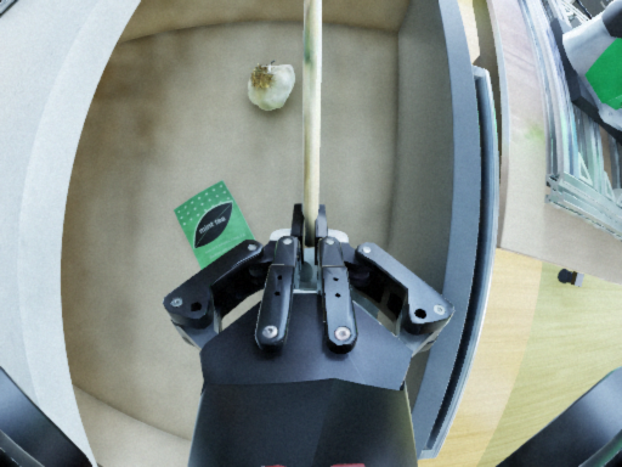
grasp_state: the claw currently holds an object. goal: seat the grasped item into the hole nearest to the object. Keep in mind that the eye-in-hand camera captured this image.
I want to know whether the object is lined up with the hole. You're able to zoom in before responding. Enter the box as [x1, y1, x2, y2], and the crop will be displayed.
[210, 100, 430, 320]
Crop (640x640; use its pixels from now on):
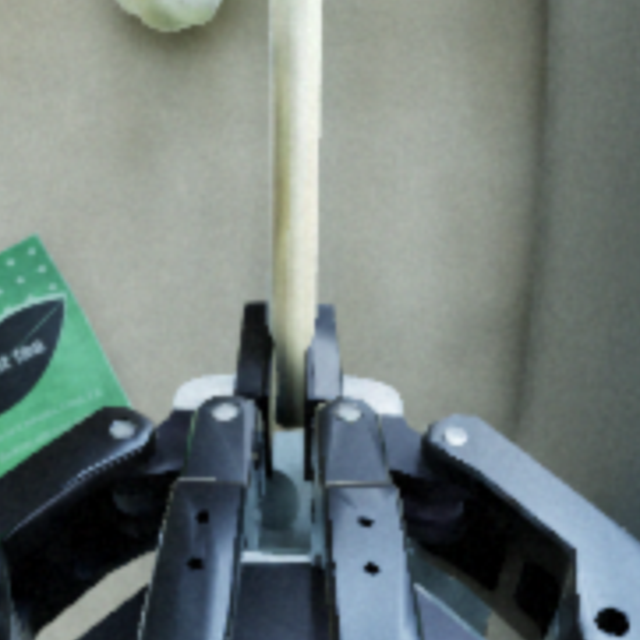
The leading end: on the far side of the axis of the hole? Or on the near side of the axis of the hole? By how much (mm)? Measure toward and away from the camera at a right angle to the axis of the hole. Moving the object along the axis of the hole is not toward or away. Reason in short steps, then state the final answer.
Leading end at (290, 417), hole at (274, 498)
Gap along the axis ≈ 19.7 mm
Pushed straight in, it lands at (284, 489)
Its miss has a component of 9.4 px to the far side
Scale that way ≈ 2.41 px/mm
Offset = 9.4 / 2.41 = 3.9 mm
So: far side, 3.9 mm
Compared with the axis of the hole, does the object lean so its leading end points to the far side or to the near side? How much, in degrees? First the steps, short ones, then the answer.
If it were straight, the object would be seen about 61° from end-on
It's seen about 69° from end-on
Its tail end leans 69 - 61 = 8° to the far side, so its leading end points to the near side
So: near side, 8 deg
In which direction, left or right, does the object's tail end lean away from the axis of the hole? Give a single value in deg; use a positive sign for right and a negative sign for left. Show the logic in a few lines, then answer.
Leading end at (290, 417)
50 mm back along its center line: (293, 191)
If it were straight, that would be at (309, 197)
The difference has a component of 16.4 px left
At about 4.91 px/mm, that's 16.4 / 4.91 = 3.3 mm
Its tail end leans asin(3.3 / 50) = 4° that way, so its leading end points right
So: -4
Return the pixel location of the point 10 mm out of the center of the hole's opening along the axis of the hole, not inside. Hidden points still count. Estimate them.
(276, 461)
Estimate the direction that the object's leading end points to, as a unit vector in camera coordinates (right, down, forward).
[-0.01, 0.95, 0.32]
